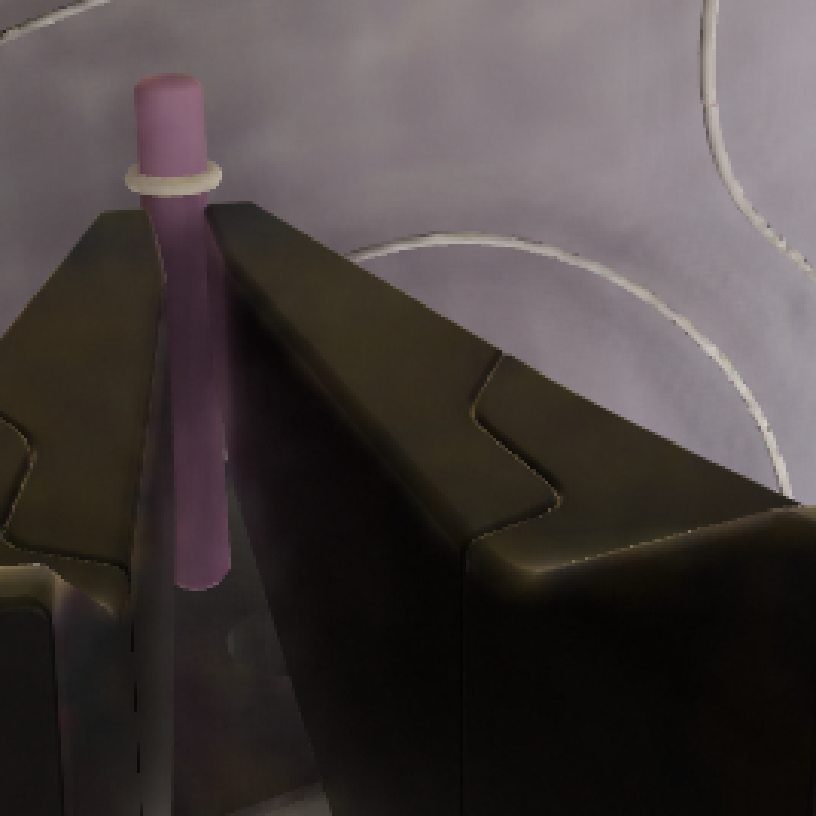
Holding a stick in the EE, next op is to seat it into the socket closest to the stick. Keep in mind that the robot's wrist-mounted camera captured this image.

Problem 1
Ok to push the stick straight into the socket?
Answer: Not yet. Move the stick 0.64 cm right and 0.21 cm closer to the camera. Then push it straight in.
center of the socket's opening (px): (281, 642)
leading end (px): (196, 575)
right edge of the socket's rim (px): (336, 642)
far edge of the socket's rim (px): (277, 611)
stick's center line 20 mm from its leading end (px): (182, 325)
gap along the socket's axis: 0.41 cm
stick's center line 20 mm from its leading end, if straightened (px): (181, 323)
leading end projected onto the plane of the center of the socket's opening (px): (199, 627)
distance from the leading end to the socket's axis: 0.67 cm
